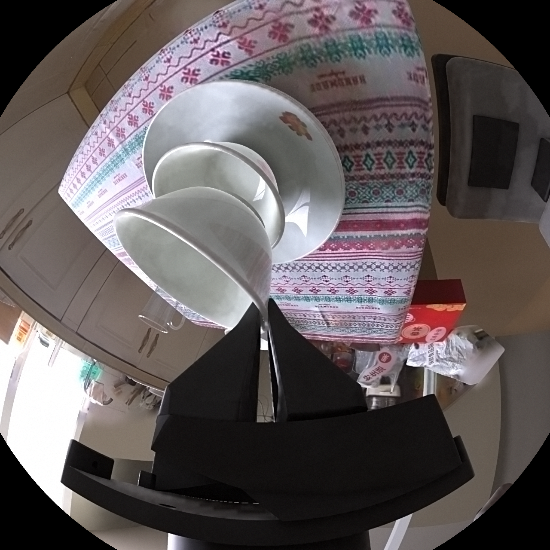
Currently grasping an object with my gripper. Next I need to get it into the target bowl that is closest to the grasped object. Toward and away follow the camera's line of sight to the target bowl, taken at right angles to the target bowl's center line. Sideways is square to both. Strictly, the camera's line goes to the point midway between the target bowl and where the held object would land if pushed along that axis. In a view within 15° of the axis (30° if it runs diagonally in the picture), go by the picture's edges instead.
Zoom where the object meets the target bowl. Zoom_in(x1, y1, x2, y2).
zoom_in(110, 70, 410, 370)
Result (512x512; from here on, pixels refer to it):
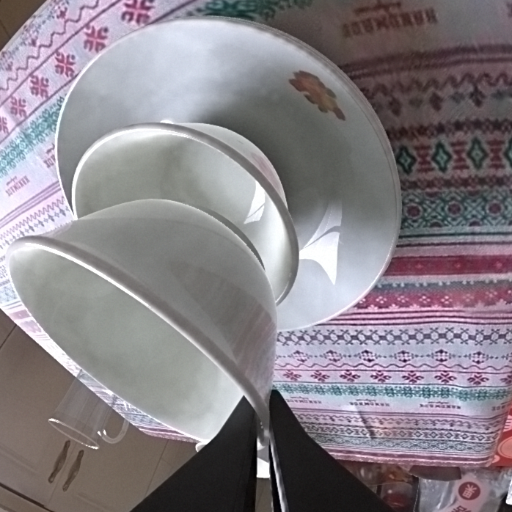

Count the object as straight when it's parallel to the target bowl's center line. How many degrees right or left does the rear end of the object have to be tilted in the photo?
7° right.

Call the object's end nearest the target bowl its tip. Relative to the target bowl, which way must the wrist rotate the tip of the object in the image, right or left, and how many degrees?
Left, 7 degrees

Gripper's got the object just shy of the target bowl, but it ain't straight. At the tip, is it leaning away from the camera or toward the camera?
Toward

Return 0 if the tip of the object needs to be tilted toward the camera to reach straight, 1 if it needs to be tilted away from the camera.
1

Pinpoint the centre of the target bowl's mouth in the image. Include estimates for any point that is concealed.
(172, 242)

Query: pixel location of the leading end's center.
(205, 258)

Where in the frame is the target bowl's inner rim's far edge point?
(142, 297)

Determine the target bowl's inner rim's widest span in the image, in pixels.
232 px

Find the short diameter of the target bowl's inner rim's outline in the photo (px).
163 px

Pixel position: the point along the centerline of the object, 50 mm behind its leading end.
(130, 357)

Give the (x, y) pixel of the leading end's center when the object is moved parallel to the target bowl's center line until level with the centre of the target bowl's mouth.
(211, 247)

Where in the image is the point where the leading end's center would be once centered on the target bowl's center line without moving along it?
(165, 252)
